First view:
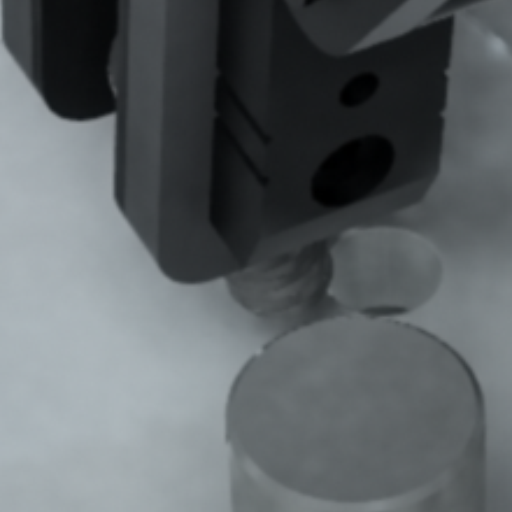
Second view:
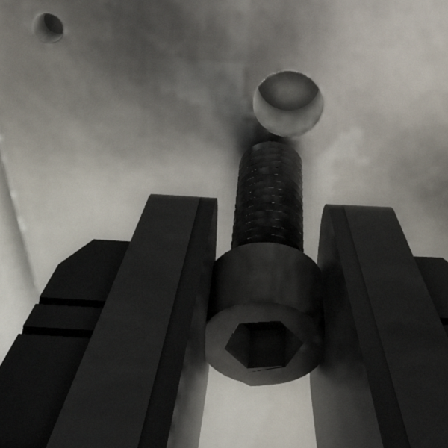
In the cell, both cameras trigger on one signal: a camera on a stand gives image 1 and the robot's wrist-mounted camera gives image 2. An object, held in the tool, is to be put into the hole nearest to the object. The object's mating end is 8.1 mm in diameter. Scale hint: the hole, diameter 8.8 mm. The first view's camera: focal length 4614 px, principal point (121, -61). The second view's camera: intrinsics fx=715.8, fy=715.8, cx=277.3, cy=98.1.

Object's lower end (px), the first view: (280, 274)
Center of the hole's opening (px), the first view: (382, 270)
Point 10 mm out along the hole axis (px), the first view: (379, 179)
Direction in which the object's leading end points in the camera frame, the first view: [0.24, 0.62, 0.75]
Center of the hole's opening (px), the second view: (288, 104)
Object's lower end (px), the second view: (270, 165)
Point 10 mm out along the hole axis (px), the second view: (287, 135)
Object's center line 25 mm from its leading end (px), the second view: (264, 319)
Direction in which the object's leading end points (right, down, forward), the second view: [0.02, -0.55, 0.84]
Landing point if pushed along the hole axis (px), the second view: (271, 158)
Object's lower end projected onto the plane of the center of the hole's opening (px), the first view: (281, 294)
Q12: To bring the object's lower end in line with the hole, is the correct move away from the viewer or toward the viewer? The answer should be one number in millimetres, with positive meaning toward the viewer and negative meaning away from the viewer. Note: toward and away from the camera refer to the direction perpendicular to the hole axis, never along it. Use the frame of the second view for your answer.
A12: +7.8
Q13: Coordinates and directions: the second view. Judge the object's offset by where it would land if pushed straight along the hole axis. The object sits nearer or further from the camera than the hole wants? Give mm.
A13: Further, 7.8 mm.
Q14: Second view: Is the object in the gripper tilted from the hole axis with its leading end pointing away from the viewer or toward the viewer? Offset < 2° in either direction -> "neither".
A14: Toward
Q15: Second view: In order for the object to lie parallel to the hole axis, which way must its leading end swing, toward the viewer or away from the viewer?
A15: Away
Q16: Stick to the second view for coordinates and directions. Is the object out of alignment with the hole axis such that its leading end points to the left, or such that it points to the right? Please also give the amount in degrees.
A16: Left, 1°
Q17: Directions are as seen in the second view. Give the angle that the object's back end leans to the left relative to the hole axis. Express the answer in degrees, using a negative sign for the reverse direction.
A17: -1
